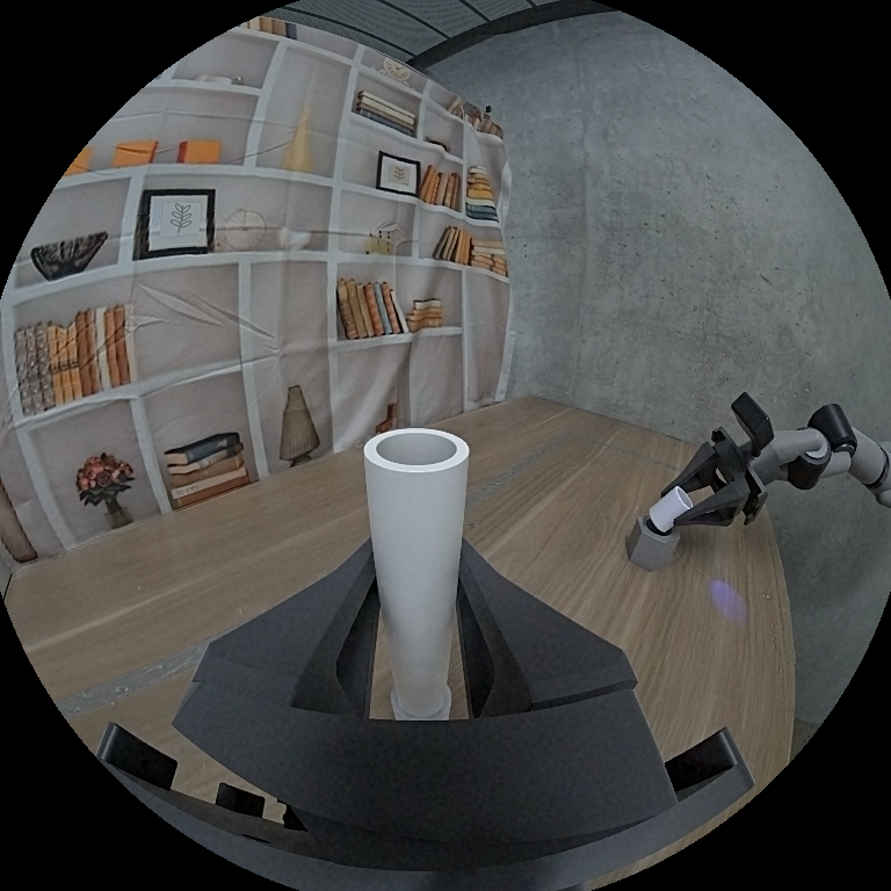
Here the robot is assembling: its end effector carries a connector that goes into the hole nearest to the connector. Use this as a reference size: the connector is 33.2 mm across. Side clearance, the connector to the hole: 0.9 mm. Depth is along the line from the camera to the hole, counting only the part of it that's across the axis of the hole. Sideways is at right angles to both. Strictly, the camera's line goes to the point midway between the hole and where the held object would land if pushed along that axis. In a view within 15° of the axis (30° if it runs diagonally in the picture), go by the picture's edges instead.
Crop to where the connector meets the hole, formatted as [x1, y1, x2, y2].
[610, 460, 730, 580]
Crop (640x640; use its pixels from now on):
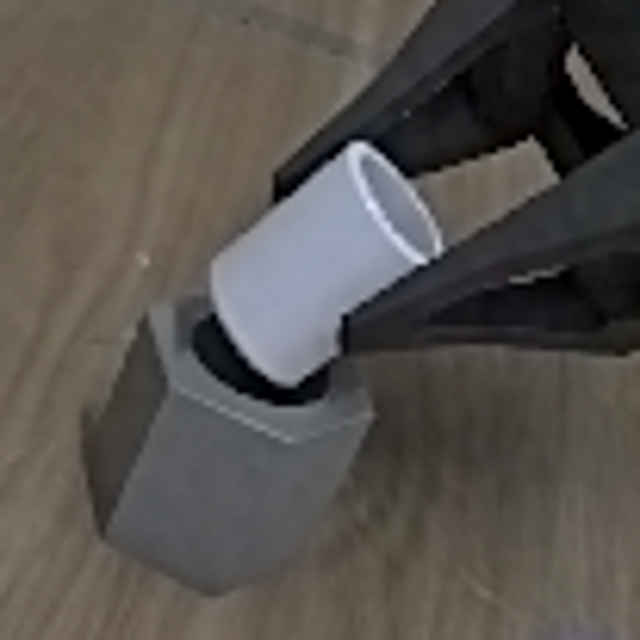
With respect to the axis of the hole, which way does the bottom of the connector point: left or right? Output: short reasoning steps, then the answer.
Bottom at (252, 322)
30 mm back along its center line: (356, 240)
If it were straight, that would be at (300, 203)
The difference has a component of 65.9 px right
At about 4.52 px/mm, that's 65.9 / 4.52 = 14.6 mm
Its upper end leans asin(14.6 / 30) = 29° that way, so its bottom points left
=> Left
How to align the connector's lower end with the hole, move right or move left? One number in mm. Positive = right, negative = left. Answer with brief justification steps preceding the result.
Bottom at (252, 322), hole at (260, 358)
Gap along the axis ≈ 10.9 mm
Pushed straight in, it lands at (235, 363)
Its miss has a component of 21.0 px left
Scale that way ≈ 4.29 px/mm
Offset = 21.0 / 4.29 = 4.9 mm
=> +4.9
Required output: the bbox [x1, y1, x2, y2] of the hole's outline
[189, 313, 330, 406]
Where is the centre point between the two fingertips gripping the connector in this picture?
(305, 265)
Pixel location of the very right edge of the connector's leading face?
(297, 379)
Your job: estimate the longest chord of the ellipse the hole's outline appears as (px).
150
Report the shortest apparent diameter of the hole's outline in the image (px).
79
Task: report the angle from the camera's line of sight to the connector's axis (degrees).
68
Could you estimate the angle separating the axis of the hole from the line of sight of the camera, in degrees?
61
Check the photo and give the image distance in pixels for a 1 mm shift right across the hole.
4.3
